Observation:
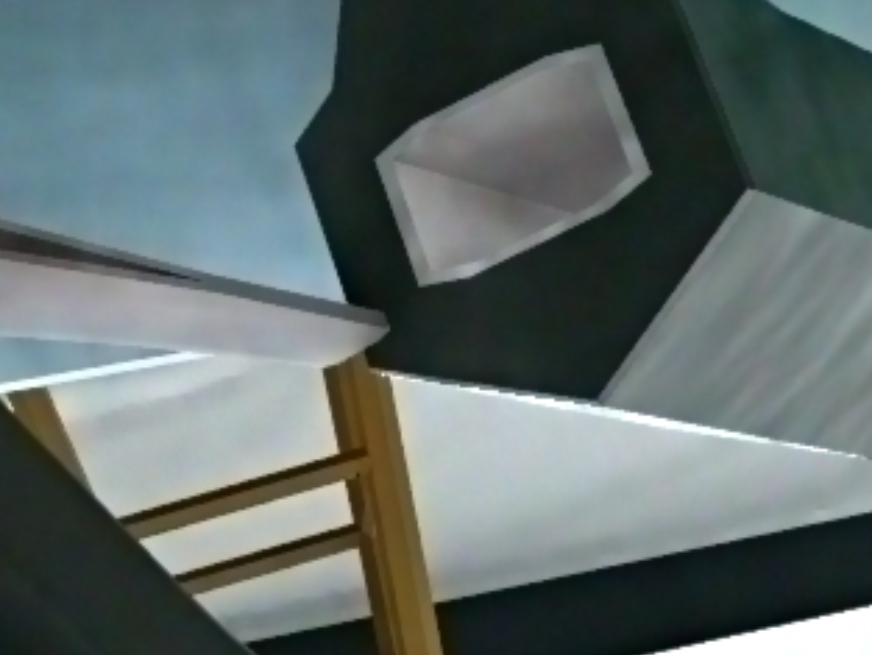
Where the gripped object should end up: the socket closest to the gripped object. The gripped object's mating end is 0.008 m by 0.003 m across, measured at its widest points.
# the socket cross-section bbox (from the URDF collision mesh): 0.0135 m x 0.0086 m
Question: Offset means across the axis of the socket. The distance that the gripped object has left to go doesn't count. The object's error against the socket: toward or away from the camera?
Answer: Away
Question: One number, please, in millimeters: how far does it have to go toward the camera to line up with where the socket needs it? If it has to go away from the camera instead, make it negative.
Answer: +7.0 mm
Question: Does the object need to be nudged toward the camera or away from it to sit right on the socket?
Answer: Toward it
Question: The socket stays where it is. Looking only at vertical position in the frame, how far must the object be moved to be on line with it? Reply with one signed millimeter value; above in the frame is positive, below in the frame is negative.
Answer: +11.9 mm
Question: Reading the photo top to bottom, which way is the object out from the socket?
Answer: Toward the bottom
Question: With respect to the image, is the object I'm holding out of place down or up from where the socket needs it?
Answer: down
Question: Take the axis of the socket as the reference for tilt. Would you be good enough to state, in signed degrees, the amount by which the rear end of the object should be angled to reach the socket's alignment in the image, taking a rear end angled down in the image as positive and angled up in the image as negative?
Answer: -1.6°
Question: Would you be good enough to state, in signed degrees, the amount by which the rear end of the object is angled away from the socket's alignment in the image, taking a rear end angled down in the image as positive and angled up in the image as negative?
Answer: +1.6°
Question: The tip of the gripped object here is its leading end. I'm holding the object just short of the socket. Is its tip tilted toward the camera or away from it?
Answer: Toward the camera.
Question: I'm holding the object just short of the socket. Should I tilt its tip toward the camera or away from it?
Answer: Away from the camera.
